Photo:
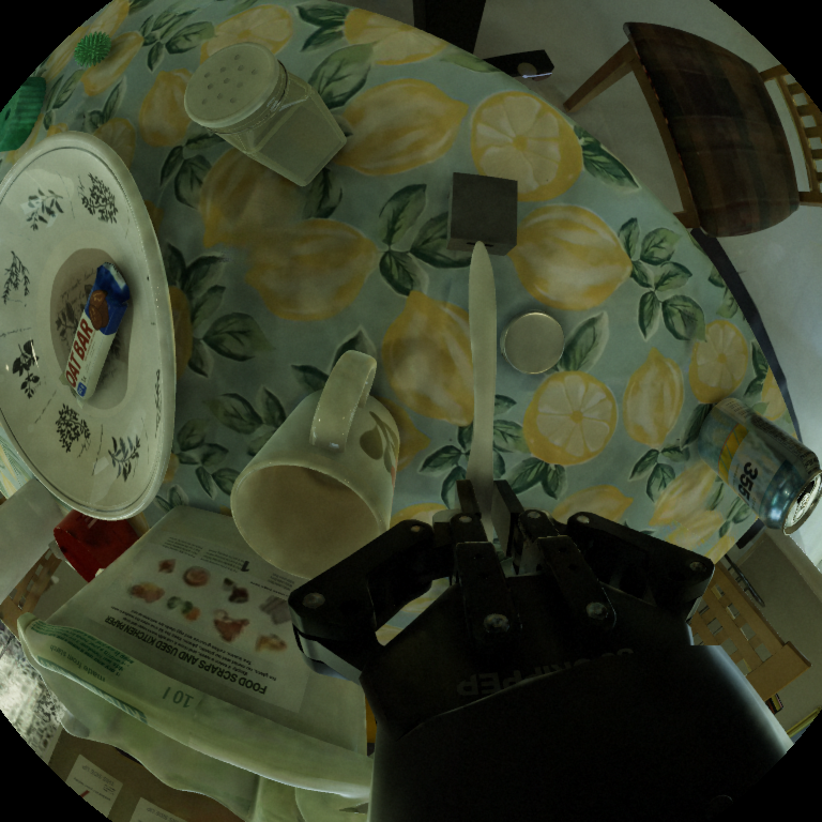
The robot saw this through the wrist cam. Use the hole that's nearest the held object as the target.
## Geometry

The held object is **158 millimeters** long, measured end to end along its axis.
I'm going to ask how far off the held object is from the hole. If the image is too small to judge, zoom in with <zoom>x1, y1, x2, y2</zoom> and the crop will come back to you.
<zoom>400, 190, 550, 340</zoom>
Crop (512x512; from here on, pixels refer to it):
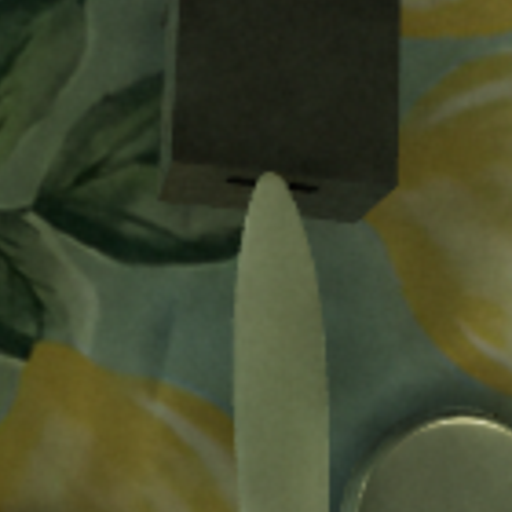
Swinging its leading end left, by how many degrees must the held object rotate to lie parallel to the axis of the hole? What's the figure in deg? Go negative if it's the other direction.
-6
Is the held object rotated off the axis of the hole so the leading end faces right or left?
left
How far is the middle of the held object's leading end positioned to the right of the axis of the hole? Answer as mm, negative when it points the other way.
0
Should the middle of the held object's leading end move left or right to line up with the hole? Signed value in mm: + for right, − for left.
0
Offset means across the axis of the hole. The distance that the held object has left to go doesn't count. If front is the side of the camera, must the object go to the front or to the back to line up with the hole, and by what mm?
To the back, 10 mm.
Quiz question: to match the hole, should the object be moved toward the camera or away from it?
Away from it
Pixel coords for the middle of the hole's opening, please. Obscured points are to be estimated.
(272, 184)
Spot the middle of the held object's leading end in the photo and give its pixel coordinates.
(269, 172)
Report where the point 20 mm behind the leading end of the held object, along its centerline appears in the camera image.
(277, 318)
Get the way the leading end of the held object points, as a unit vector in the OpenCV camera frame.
[-0.04, -0.98, -0.19]
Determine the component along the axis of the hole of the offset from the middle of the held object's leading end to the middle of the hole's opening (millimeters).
1
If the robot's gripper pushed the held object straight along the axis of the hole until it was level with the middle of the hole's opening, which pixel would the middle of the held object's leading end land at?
(270, 165)
